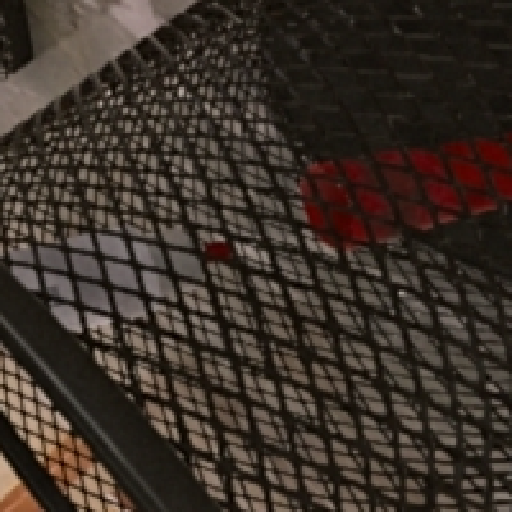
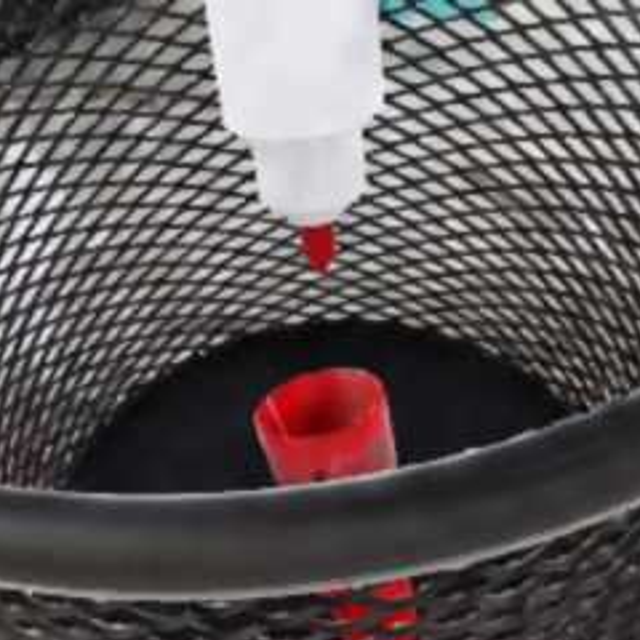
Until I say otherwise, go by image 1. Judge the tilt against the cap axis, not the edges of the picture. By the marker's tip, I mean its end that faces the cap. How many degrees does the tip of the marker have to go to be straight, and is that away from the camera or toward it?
7°, toward the camera

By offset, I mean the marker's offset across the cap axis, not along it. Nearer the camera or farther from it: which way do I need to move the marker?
Farther from it.

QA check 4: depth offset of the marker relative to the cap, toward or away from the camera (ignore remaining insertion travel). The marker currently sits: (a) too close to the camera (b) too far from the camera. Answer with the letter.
a

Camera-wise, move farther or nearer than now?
Farther

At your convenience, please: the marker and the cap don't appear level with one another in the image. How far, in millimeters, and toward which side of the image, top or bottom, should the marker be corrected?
Toward the top, 2.8 mm

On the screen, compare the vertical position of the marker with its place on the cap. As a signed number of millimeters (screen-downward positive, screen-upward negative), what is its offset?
+2.8 mm
